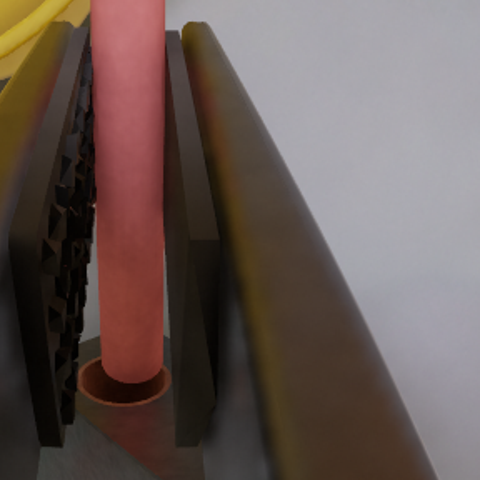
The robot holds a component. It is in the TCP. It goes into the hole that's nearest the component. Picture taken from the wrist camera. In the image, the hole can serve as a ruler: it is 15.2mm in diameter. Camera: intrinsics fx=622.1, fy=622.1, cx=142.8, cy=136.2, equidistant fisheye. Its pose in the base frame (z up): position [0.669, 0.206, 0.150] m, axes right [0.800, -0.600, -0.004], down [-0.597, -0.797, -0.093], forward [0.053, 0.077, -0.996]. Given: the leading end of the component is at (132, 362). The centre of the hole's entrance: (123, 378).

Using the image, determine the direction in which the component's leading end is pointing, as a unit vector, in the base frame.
[-0.51, -0.68, -0.52]
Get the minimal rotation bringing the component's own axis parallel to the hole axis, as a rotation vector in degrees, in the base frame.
[-11, 8, 0]
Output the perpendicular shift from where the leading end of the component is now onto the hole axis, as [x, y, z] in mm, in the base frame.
[-1.4, 0.7, 0.8]
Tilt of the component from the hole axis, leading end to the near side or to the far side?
Far side
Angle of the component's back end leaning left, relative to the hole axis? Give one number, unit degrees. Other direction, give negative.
0
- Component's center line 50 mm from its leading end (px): (129, 98)
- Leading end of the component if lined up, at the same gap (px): (123, 364)
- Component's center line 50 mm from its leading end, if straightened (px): (131, 77)
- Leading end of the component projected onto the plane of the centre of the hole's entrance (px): (132, 375)
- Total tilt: 14°
